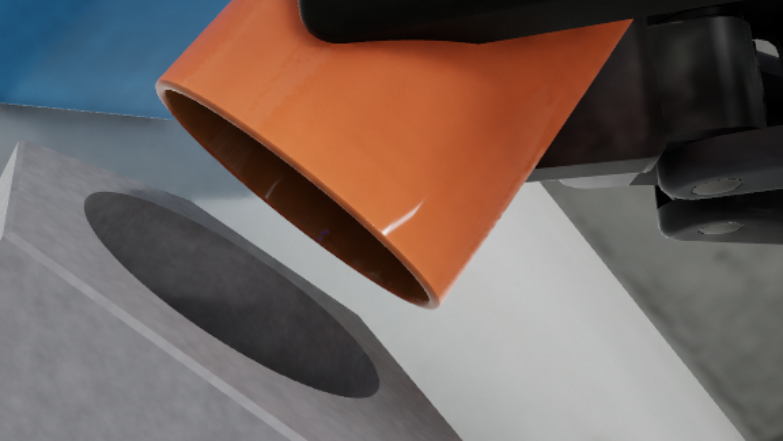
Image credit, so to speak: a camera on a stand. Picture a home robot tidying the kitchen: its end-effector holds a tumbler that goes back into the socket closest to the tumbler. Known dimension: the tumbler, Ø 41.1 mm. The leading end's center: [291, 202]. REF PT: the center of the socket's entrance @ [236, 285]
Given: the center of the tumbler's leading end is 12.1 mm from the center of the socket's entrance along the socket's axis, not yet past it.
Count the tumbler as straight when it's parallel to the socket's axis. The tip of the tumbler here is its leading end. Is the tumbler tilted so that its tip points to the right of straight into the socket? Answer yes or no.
no

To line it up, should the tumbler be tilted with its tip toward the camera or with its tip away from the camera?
Tilt it 13° with its tip away from the camera.

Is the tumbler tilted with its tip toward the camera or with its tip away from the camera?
It's tilted 13° with its tip toward the camera.
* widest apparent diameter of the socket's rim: 349 px
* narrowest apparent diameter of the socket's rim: 90 px
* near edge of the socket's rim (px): [206, 331]
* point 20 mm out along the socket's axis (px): [330, 143]
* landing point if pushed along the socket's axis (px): [236, 285]
